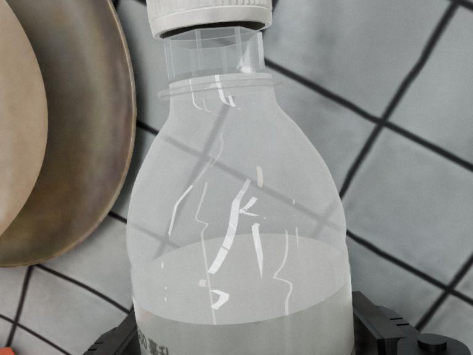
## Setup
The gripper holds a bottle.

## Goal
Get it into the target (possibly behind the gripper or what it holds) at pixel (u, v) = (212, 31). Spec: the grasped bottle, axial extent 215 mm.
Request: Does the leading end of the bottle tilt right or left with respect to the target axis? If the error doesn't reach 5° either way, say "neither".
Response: neither

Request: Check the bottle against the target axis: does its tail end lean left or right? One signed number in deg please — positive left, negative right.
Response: 1

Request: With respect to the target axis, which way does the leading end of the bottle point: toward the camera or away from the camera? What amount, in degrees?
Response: 5° away

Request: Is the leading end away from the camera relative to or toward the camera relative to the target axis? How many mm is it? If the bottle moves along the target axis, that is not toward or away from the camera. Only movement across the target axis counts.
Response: 2 mm toward
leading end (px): [211, 39]
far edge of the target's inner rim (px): [213, 38]
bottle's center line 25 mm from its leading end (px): [222, 142]
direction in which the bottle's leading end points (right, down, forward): [-0.10, -0.98, -0.15]
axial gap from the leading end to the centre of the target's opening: 2 mm
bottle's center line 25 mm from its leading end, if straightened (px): [223, 141]
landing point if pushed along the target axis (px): [210, 30]
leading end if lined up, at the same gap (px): [213, 40]
